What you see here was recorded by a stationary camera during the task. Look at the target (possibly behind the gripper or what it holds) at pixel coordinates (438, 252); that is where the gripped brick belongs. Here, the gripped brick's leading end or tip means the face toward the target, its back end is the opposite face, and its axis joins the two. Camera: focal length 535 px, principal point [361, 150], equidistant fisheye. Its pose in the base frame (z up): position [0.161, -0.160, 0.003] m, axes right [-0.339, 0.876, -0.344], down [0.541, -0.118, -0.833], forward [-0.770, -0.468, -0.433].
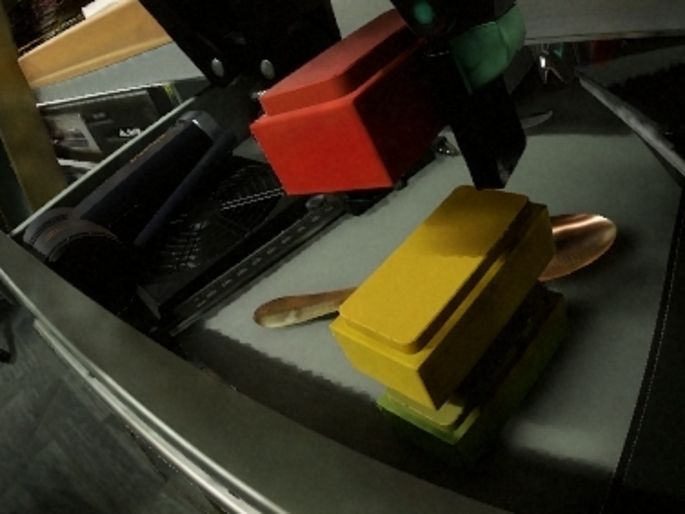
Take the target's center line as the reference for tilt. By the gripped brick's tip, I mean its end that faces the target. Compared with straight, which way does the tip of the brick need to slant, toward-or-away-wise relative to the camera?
Away from the camera
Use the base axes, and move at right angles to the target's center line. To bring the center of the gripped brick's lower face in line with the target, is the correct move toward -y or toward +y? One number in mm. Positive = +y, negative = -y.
1
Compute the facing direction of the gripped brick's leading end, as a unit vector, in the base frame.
[0.07, 0.12, -0.99]
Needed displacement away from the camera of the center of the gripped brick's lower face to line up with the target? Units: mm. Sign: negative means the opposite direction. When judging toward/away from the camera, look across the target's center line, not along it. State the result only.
-10
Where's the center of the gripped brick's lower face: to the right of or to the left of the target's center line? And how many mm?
4 mm right
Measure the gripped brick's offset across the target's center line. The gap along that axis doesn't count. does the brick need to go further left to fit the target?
yes
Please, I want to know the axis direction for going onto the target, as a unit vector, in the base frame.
[0.00, 0.00, -1.00]
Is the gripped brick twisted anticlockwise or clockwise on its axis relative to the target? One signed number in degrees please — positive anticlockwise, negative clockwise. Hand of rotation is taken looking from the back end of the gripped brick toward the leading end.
11
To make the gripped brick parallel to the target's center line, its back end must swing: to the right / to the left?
right
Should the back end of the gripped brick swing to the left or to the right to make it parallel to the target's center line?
right
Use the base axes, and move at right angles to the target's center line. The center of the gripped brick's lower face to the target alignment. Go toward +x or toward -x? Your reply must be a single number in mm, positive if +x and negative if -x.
11
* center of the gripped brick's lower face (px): [406, 120]
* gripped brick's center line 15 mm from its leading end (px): [382, 67]
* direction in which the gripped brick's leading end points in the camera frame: [0.42, 0.85, 0.32]
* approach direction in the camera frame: [0.34, 0.83, 0.43]
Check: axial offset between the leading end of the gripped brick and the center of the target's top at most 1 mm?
no
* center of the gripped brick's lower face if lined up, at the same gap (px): [398, 141]
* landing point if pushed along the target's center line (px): [444, 227]
